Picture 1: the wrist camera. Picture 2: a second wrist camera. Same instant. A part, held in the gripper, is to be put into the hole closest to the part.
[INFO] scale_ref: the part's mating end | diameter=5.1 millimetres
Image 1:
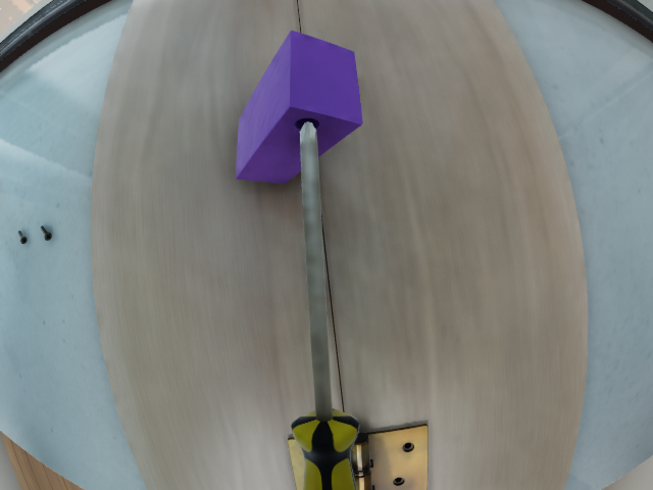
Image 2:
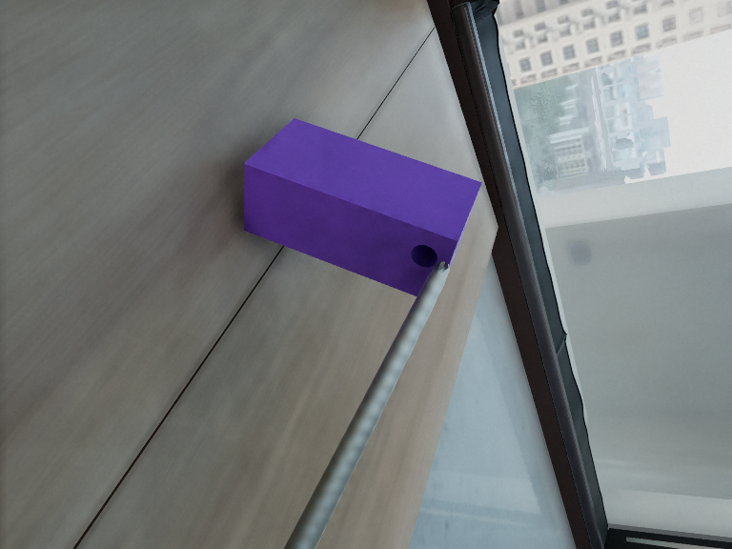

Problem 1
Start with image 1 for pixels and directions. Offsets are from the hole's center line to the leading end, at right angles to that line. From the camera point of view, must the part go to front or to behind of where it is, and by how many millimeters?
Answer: To behind, 7.3 mm
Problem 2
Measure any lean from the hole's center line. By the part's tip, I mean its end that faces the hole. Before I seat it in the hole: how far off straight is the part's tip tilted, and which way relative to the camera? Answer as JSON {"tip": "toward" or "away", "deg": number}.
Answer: {"tip": "toward", "deg": 4}
